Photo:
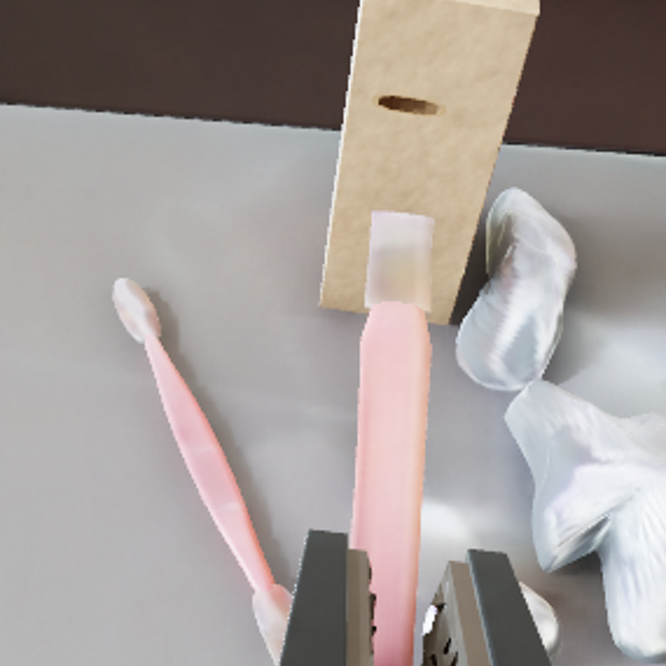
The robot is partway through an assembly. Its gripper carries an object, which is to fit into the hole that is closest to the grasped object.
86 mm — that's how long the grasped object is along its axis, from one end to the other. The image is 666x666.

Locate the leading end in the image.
(402, 216)
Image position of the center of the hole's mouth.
(409, 105)
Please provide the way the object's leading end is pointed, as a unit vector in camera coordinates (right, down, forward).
[0.06, -0.93, 0.37]
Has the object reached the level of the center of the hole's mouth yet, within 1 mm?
no
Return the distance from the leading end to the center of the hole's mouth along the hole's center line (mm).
31.4
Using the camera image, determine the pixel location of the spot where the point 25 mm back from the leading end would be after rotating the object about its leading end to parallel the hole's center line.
(395, 348)
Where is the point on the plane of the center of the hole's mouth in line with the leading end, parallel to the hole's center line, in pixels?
(410, 87)
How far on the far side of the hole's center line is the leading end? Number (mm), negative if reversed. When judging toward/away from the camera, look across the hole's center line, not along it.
-3.1
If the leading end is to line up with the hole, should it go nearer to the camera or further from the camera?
further
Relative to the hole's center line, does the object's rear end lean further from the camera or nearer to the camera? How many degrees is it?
15 deg further
